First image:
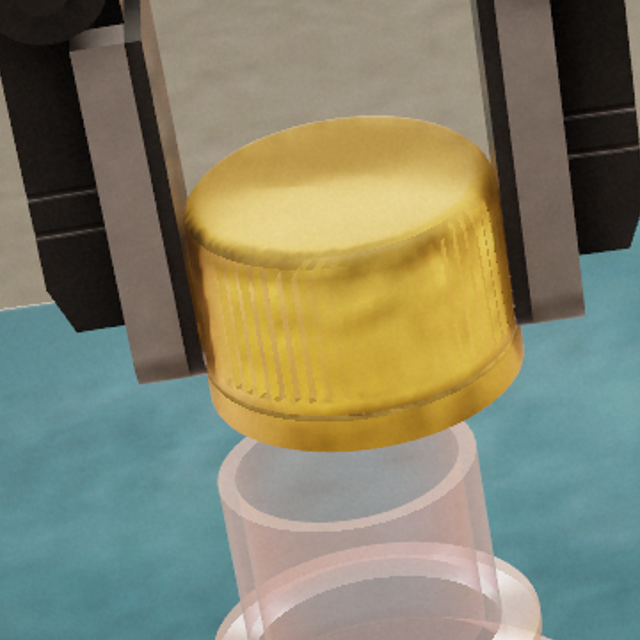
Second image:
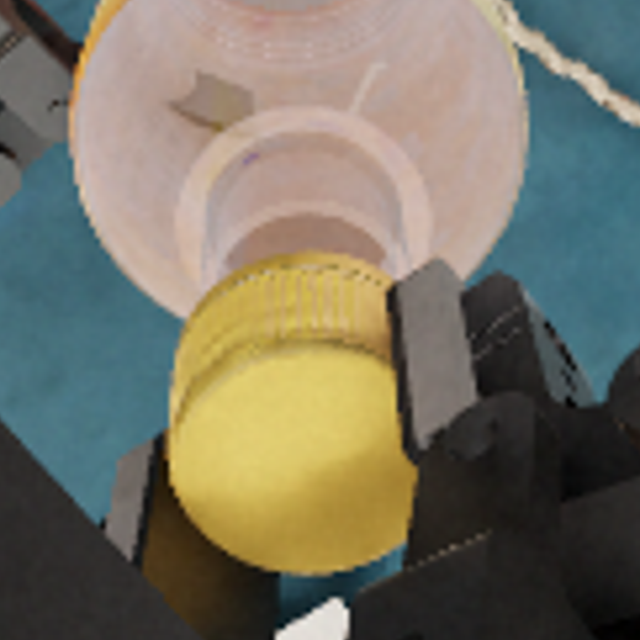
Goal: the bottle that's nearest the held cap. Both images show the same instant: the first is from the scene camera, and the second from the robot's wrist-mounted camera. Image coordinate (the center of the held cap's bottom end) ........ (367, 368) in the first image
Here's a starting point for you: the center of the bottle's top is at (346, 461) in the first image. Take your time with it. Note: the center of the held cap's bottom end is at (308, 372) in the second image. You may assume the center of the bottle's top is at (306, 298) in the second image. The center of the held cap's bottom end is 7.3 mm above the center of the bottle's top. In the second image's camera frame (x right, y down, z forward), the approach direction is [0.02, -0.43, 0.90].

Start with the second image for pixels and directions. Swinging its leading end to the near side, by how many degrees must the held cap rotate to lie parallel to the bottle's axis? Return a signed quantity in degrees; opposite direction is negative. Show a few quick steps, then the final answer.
If it were straight, the held cap would be seen about 30° from end-on
It's seen about 29° from end-on
Its tail end leans 30 - 29 = 1° to the near side, so its leading end points to the far side
Final answer: 1

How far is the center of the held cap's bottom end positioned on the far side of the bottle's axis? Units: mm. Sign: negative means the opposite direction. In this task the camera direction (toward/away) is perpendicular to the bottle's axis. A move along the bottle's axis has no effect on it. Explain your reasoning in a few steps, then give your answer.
The second image: leading end at (308, 372), bottle at (306, 298)
The first image: leading end at (367, 368), bottle at (346, 461)
Let g be the gap along the axis, d the offset away from the second image's camera, and s the offset to the right in the second image
s ≈ 0.0 mm
In the second image it looks 8.4 mm out along the axis: 0.46 g + 0.89 d = 8.4
In the first image it looks 8.6 mm out along the axis: 0.87 g + 0.4 d + 0.29 s = 8.6
Solving: g = 7.3 mm, d = 5.7 mm
Final answer: 5.7

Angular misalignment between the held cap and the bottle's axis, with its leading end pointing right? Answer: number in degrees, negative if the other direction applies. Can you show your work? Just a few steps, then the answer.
Leading end at (308, 372)
20 mm back along its center line: (309, 463)
If it were straight, that would be at (310, 467)
The difference has a component of 1.3 px left
At about 9.56 px/mm, that's 1.3 / 9.56 = 0.1 mm
Its tail end leans asin(0.1 / 20) = 0° that way
Final answer: 0
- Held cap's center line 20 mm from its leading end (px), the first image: (336, 186)
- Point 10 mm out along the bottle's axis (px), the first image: (332, 371)
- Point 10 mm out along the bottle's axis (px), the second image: (307, 340)
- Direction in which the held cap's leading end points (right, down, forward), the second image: [0.03, -0.41, 0.91]
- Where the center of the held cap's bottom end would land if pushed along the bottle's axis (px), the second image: (307, 341)
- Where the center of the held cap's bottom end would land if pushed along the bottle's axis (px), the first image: (377, 433)

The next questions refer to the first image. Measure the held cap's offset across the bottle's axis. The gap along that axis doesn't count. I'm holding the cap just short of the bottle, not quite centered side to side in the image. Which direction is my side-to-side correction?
Leftward.

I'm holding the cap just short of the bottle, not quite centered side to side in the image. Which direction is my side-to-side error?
Rightward.

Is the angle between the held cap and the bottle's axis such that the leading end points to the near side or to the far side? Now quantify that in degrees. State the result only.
Far side, 1 deg
